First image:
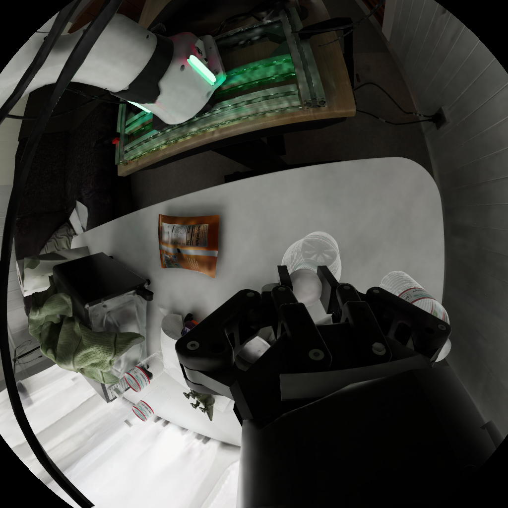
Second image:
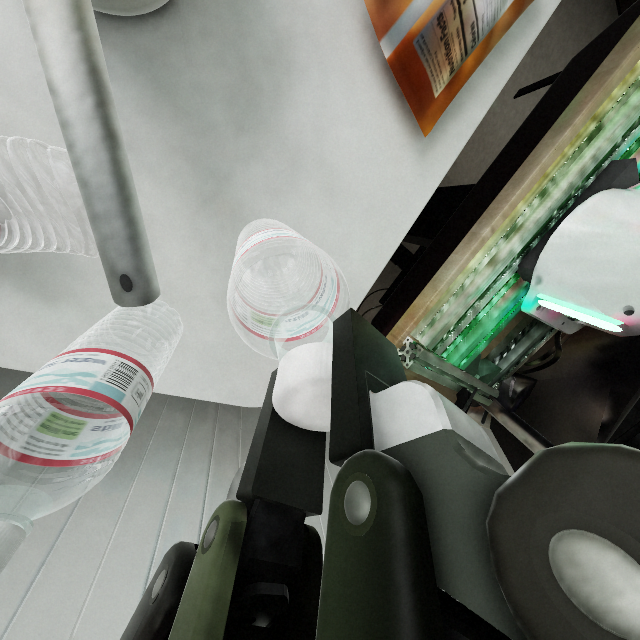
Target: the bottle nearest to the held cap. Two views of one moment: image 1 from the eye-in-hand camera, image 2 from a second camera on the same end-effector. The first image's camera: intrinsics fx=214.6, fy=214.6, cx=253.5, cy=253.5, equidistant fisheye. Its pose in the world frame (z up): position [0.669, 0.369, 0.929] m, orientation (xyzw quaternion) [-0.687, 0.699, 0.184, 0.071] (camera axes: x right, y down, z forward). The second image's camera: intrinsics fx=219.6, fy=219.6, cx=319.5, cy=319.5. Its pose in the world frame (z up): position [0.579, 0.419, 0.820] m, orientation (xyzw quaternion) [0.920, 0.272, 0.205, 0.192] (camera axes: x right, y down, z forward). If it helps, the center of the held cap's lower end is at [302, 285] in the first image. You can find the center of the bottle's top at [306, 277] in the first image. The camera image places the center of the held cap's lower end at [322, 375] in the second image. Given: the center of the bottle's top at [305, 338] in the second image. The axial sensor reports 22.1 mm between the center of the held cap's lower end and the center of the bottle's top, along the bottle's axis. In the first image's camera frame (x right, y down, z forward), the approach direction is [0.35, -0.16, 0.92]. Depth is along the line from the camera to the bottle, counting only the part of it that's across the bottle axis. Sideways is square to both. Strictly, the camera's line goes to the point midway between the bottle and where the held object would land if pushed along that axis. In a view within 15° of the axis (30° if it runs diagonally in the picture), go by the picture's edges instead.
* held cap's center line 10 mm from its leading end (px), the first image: [304, 291]
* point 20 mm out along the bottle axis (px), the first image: [303, 284]
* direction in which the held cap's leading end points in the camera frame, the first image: [0.03, -0.31, 0.95]
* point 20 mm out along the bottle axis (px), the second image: [319, 371]
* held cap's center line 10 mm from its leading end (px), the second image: [321, 404]
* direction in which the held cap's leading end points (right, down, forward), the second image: [0.05, -0.61, 0.79]
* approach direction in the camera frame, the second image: [-0.27, -0.47, 0.84]
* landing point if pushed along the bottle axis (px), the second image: [306, 336]
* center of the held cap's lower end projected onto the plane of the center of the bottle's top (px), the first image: [306, 277]

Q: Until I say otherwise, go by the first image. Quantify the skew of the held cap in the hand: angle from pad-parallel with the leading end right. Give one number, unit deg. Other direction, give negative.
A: 0

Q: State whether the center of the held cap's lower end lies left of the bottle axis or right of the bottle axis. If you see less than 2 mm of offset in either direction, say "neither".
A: neither

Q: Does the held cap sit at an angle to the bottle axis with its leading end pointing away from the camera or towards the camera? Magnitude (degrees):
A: towards, 2 degrees

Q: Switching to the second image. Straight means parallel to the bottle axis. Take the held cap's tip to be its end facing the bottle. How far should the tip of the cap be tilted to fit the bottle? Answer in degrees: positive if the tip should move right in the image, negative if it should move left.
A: -20°

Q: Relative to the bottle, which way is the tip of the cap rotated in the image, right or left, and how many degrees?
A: Right, 20 degrees
